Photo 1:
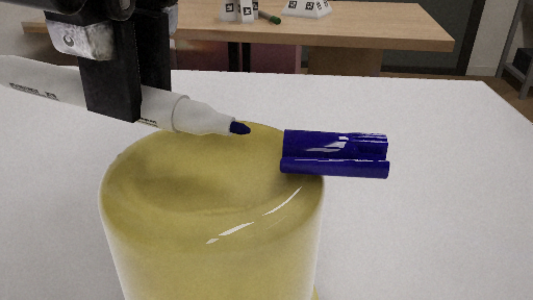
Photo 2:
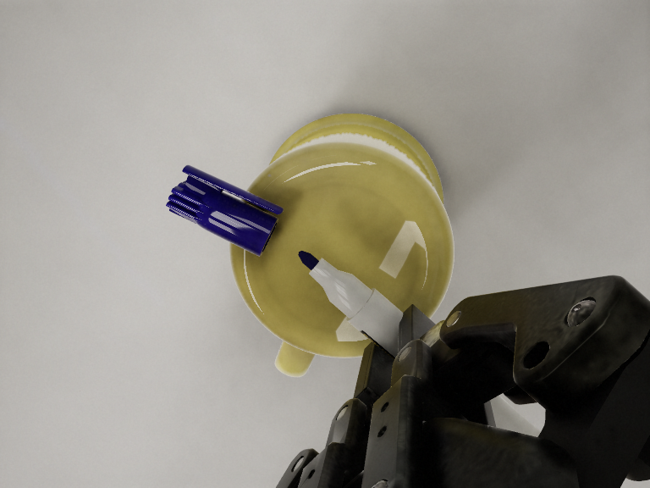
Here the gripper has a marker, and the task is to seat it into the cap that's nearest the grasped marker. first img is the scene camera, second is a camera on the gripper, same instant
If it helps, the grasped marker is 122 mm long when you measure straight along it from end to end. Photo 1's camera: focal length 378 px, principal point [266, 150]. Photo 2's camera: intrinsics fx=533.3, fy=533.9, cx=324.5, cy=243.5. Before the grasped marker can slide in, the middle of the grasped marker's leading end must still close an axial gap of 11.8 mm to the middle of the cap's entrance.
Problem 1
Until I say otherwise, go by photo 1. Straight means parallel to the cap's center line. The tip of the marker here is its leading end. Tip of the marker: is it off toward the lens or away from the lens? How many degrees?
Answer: Toward the lens, 10°
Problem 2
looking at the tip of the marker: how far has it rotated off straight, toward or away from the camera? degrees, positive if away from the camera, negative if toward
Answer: -10°
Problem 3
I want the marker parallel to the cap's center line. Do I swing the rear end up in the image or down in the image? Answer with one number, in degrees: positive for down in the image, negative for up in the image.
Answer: 11
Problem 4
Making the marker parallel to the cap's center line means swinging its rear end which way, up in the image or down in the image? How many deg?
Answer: 11° down
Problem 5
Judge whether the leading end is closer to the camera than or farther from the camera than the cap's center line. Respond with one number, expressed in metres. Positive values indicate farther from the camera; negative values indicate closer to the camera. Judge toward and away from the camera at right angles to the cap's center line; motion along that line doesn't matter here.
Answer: -0.0073
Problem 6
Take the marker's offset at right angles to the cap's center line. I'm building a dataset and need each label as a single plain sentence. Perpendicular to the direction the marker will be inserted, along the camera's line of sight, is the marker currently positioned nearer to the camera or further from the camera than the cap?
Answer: It is positioned nearer to the camera.
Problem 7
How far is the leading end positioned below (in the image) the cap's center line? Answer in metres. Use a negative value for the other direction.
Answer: -0.0062
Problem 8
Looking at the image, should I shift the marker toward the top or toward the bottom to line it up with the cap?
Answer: Shift it toward the bottom of the image.
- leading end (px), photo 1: [250, 131]
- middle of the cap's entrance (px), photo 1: [283, 149]
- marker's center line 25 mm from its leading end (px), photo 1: [190, 116]
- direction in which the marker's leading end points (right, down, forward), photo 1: [0.93, 0.24, -0.26]
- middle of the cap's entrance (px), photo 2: [269, 237]
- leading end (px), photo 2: [298, 251]
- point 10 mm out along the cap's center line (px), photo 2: [294, 249]
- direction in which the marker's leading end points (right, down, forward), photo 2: [-0.76, -0.65, -0.06]
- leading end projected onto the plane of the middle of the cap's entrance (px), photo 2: [268, 237]
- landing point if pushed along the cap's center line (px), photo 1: [283, 133]
